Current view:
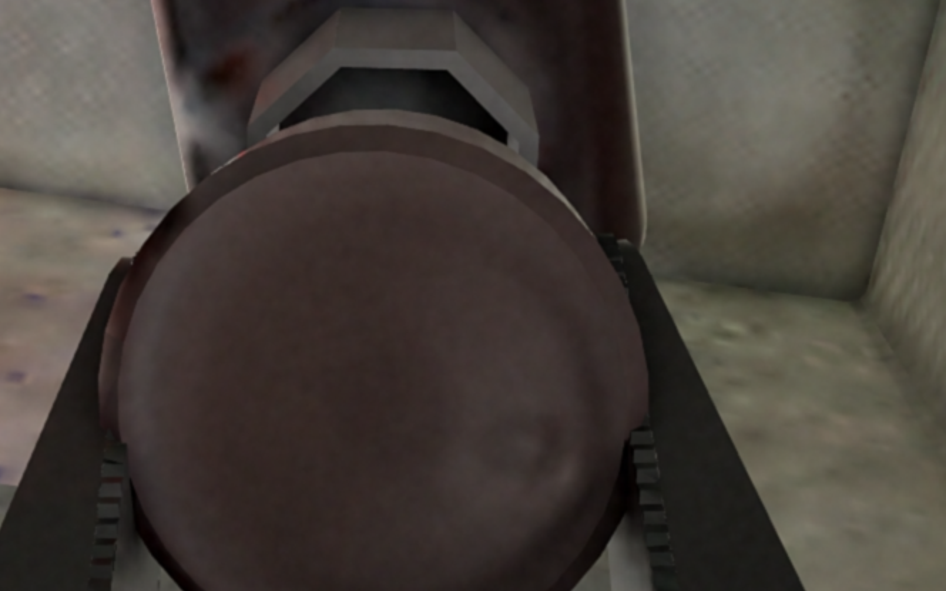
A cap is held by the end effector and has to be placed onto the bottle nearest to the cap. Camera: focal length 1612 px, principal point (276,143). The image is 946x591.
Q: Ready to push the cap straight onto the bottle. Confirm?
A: No. Tilt the cap's tail end 15° to the far side, pivoting on its leading end. Then slide it straight on.

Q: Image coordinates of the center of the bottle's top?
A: (389,187)

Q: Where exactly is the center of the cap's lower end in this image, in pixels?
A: (379,344)

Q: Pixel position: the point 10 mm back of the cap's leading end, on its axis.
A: (377,381)

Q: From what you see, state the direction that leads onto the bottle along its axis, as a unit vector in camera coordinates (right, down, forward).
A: [0.08, -0.32, 0.94]

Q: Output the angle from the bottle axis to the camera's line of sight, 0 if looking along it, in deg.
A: 20

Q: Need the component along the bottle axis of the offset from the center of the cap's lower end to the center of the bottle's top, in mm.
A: 25.2

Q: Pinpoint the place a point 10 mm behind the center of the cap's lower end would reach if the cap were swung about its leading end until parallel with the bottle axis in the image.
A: (375,428)

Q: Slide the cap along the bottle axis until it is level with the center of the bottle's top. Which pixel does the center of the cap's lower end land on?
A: (387,192)
